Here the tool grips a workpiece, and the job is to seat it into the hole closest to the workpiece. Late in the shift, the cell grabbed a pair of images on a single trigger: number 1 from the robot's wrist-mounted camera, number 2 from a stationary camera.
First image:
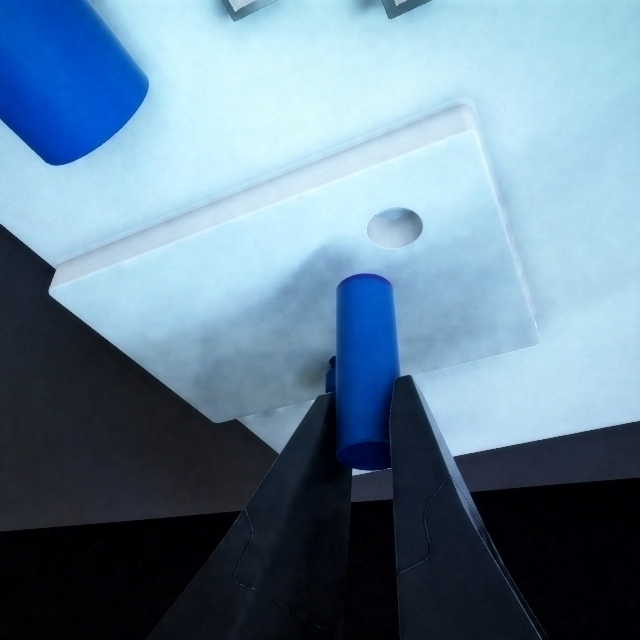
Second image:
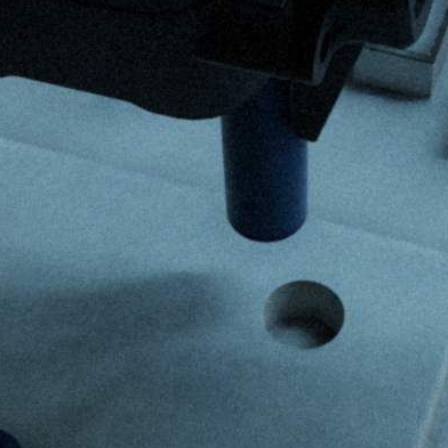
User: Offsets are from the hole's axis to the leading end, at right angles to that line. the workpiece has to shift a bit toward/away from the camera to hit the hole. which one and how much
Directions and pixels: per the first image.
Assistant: away, 2 mm
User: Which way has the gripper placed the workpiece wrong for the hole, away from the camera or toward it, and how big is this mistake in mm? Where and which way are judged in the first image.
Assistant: Toward the camera, 2 mm.
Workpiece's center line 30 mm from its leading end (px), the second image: (263, 114)
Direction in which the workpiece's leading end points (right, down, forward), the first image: [0.01, -0.79, 0.62]
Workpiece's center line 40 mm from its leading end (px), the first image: (370, 420)
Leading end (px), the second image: (267, 211)
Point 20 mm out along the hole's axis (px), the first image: (400, 277)
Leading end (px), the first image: (364, 291)
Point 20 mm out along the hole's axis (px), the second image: (303, 259)
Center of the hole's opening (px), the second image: (303, 314)
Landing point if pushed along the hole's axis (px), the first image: (360, 227)
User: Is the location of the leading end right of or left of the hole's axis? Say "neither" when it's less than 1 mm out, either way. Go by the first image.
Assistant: Left
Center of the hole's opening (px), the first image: (394, 229)
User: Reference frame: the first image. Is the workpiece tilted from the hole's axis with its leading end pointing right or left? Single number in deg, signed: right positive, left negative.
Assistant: 1
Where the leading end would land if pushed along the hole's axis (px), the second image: (268, 283)
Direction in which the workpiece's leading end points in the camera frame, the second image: [0.09, 0.55, 0.83]
